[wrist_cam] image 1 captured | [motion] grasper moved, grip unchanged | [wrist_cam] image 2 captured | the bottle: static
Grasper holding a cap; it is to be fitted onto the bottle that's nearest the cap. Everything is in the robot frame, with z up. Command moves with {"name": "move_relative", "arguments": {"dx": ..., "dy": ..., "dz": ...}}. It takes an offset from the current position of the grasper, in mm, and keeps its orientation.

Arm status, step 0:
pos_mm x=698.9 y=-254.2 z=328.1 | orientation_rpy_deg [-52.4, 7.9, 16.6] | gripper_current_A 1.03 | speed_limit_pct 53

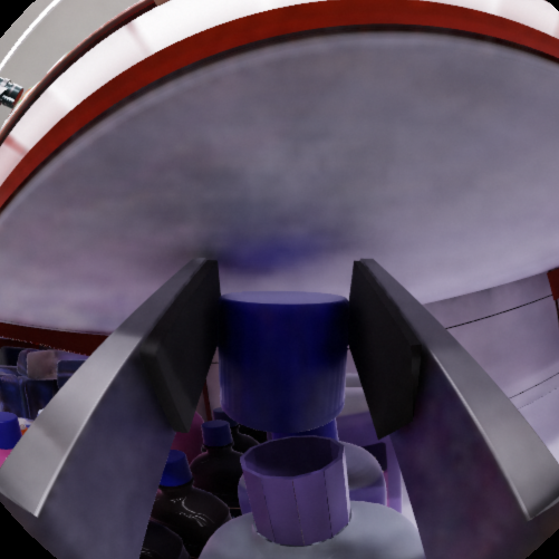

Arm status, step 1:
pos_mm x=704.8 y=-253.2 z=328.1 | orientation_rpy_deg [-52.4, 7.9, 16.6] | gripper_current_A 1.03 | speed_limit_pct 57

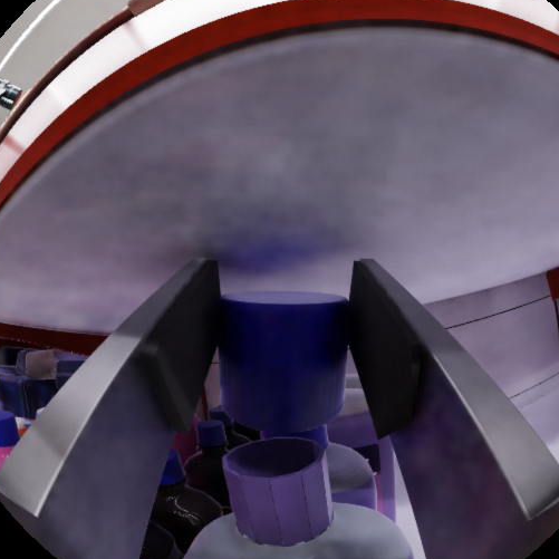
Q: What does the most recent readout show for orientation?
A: [-52.4, 7.9, 16.6]
